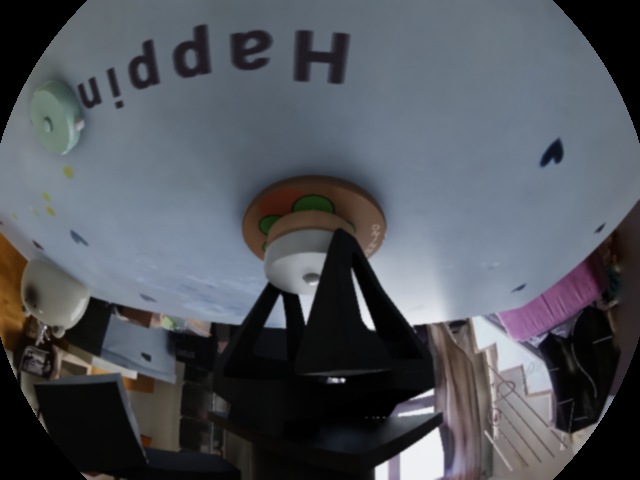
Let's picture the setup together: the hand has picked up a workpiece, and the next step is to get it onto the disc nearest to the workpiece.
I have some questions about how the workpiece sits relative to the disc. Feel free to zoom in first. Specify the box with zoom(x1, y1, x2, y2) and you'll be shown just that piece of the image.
zoom(260, 160, 420, 320)
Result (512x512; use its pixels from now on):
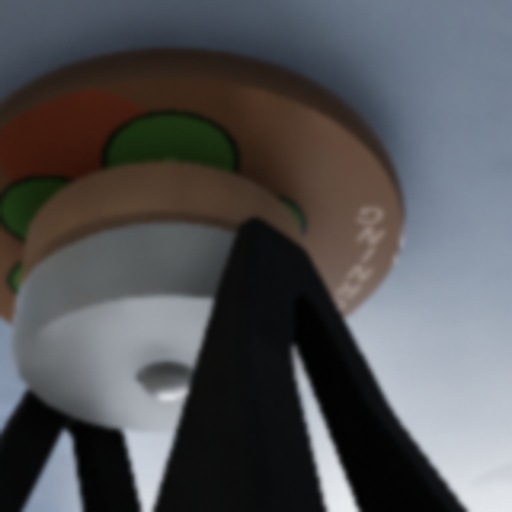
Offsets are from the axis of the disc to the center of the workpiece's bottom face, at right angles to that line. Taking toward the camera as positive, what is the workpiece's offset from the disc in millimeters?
2.4 mm
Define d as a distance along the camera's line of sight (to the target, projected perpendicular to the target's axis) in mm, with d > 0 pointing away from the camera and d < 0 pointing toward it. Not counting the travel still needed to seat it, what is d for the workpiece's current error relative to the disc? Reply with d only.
-2.4
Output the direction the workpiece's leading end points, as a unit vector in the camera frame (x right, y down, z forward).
[-0.03, -0.80, 0.59]
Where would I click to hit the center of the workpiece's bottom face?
[166, 306]
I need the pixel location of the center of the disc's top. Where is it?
[164, 310]
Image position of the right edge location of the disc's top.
[309, 311]
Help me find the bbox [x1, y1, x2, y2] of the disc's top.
[18, 215, 310, 379]
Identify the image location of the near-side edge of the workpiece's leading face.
[167, 217]
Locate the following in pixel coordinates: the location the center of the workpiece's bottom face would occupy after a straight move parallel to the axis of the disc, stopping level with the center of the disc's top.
[166, 303]
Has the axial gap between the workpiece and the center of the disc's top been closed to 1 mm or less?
yes
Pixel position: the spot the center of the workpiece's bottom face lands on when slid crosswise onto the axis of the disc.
[164, 313]
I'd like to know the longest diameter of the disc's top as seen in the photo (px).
292 px
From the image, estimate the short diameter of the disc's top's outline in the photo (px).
163 px
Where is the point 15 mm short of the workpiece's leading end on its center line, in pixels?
[166, 376]
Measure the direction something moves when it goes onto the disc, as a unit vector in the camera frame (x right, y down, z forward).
[-0.01, -0.80, 0.61]
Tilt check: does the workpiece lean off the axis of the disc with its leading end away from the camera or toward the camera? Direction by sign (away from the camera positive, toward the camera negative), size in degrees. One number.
-1
